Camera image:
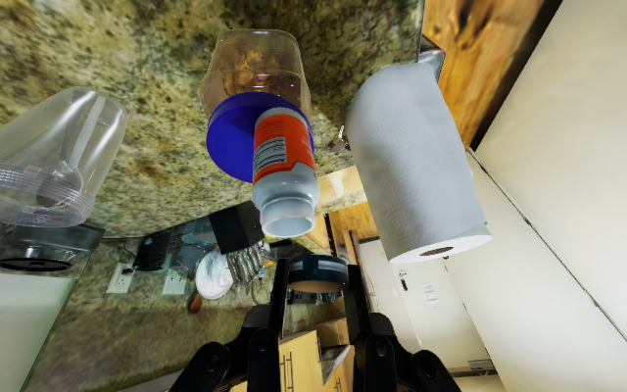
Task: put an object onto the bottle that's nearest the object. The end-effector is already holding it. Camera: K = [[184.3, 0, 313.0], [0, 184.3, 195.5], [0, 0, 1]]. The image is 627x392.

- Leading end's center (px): [317, 264]
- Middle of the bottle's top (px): [289, 227]
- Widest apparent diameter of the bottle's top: 54 px
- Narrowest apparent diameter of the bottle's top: 21 px
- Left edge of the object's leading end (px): [288, 263]
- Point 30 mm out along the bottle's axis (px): [293, 274]
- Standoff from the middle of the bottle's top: 2.44 cm
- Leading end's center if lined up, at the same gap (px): [292, 264]
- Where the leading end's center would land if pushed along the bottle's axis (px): [312, 229]

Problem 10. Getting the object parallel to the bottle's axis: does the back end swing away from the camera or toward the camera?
Away

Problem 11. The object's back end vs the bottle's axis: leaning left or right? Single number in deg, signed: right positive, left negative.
-10

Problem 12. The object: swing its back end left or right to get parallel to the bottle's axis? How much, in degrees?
Right, 10°

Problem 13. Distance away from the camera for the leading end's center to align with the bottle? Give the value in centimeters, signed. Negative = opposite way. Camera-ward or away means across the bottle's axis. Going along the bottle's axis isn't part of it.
-0.92
